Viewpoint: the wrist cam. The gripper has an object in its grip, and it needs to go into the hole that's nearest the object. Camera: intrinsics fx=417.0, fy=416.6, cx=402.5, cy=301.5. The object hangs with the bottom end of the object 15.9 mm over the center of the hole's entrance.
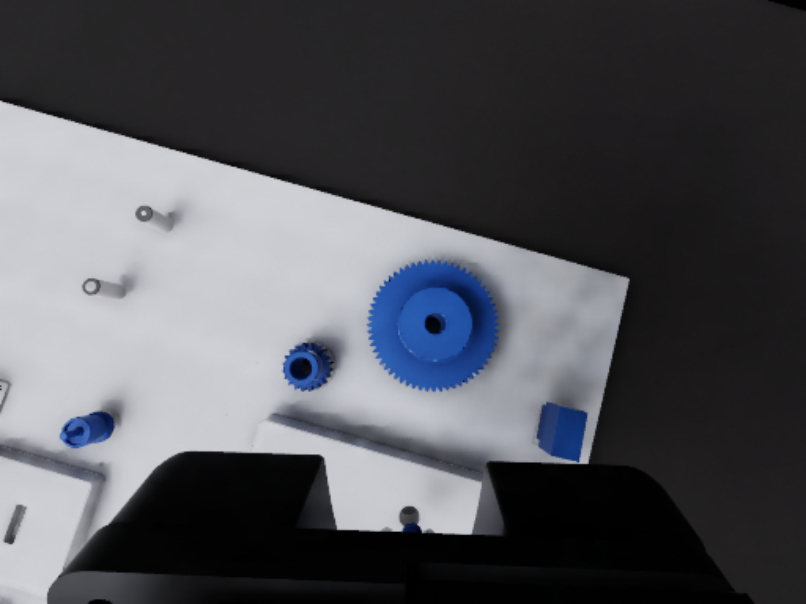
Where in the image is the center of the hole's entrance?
(409, 516)
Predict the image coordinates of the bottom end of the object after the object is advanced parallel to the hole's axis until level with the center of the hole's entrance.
(410, 517)
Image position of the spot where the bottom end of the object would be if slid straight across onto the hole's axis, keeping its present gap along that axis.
(410, 533)
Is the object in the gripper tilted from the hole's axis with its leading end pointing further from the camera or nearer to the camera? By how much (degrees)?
Hard to tell from this view: probably between 35° nearer and 15° further. I'd look again from closer, or from another side.
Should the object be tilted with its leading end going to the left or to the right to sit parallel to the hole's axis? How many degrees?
Can't tell exactly from this view: somewhere between 41° left and 8° right. A closer look or another angle would help.
